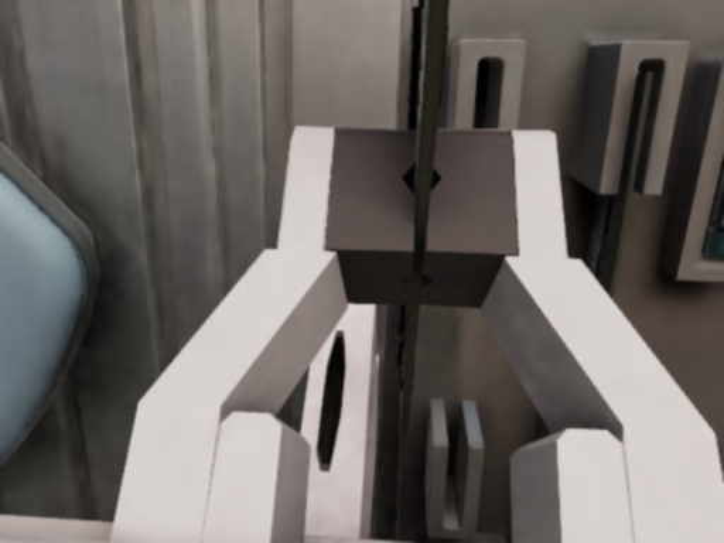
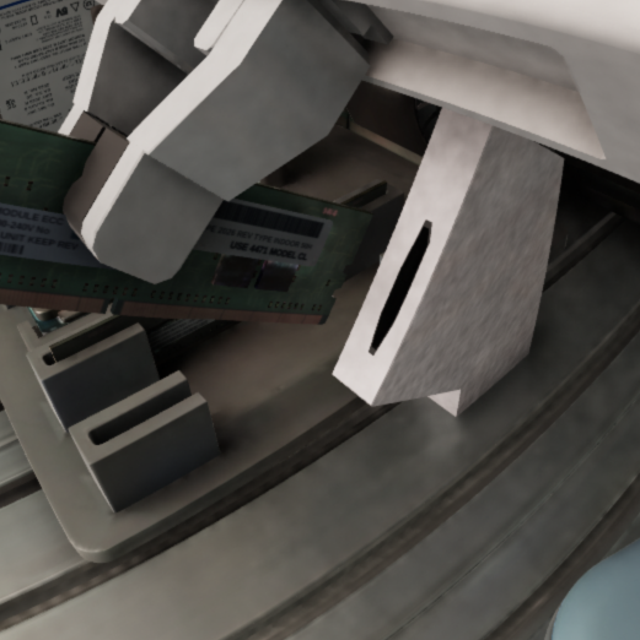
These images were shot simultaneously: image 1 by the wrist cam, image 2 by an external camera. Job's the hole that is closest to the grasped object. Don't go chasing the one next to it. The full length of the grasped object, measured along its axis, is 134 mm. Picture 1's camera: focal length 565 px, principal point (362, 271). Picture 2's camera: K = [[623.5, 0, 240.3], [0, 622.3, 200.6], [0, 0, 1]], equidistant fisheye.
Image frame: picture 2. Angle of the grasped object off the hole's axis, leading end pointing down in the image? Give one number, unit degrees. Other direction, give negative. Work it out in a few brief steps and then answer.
Leading end at (347, 269)
50 mm back along its center line: (182, 245)
If it were straight, that would be at (179, 253)
The difference has a component of 8.4 px up in the image
At about 5.16 px/mm, that's 8.4 / 5.16 = 1.6 mm
Its back end leans asin(1.6 / 50) = 2° that way, so its leading end points down in the image
=> 2

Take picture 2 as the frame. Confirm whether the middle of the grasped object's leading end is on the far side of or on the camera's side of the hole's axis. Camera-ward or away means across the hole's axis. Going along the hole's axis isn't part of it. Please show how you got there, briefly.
Picture 2: leading end at (347, 269), hole at (400, 289)
Picture 1: leading end at (403, 386), hole at (332, 395)
Let g be the gap along the axis, d the offset away from picture 2's camera, and s the offset downward in picture 2
s ≈ -4.1 mm
In picture 2 it looks 13.4 mm out along the axis: 0.58 g + 0.82 d + 0.02 s = 13.4
In picture 1 it looks 16.2 mm across the axis (right is positive): 0.99 d - 0.16 s = 16.2
Solving: g = 1.0 mm, d = 15.7 mm
=> far side

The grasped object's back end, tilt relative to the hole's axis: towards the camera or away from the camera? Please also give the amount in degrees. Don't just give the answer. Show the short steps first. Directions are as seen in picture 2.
If it were straight, the grasped object would be seen about 40° from end-on
It's seen about 39° from end-on
Its back end leans 40 - 39 = 1° towards the camera, so its leading end points away from the camera
=> towards, 1 degree
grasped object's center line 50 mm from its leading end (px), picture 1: (413, 252)
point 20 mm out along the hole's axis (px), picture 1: (326, 351)
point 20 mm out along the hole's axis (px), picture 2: (344, 287)
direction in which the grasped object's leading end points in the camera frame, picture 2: [0.75, 0.17, 0.64]
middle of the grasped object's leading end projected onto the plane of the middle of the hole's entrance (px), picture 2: (349, 269)
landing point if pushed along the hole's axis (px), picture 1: (403, 388)

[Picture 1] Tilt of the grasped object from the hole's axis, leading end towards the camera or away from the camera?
away

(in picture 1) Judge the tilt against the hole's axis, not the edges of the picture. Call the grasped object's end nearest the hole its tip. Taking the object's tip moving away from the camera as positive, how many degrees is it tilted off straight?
2°

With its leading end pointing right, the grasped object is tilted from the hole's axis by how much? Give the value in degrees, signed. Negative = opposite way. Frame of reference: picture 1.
0
